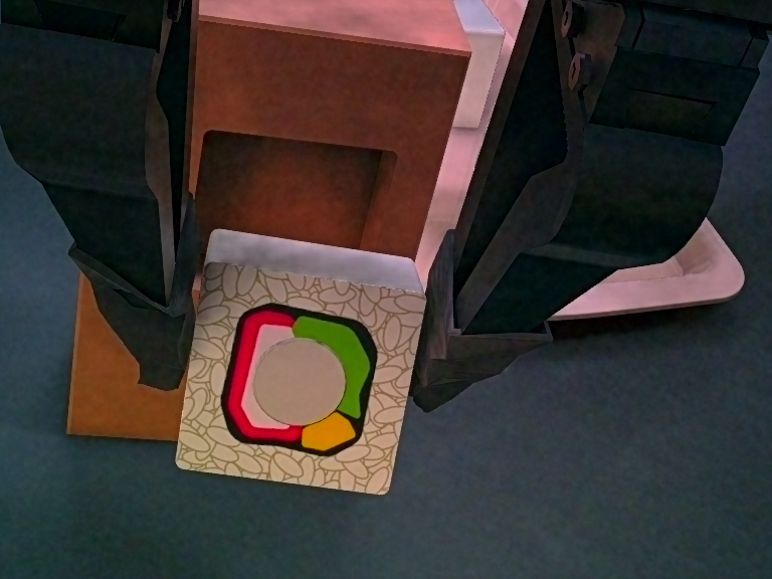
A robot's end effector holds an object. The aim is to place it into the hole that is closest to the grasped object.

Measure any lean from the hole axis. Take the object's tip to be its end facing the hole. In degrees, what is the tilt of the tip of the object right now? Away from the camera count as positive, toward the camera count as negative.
+20°
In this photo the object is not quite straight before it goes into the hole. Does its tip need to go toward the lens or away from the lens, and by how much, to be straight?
Toward the lens, 20°
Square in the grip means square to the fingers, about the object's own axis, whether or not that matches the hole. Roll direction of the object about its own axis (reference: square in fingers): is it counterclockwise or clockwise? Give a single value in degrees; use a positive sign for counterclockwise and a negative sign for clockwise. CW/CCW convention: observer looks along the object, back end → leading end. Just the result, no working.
0
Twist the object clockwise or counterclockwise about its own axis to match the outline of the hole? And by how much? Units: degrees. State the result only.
0°
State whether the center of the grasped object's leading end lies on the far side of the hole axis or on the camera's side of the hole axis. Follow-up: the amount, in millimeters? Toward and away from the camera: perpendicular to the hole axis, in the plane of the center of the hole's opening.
far side, 3 mm
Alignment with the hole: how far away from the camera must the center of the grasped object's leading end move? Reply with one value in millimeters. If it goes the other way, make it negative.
-3
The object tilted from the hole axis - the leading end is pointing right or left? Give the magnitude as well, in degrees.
right, 1°
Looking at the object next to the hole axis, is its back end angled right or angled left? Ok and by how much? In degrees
left, 1°
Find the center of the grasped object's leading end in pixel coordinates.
(298, 339)
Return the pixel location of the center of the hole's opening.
(287, 221)
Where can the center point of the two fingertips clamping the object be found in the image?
(295, 379)
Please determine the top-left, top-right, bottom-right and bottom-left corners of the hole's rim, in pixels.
(204, 128), (399, 151), (361, 304), (181, 288)
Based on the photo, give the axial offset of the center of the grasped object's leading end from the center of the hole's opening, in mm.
34 mm
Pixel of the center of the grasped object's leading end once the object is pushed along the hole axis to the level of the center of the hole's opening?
(286, 234)
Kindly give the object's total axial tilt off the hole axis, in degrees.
20°
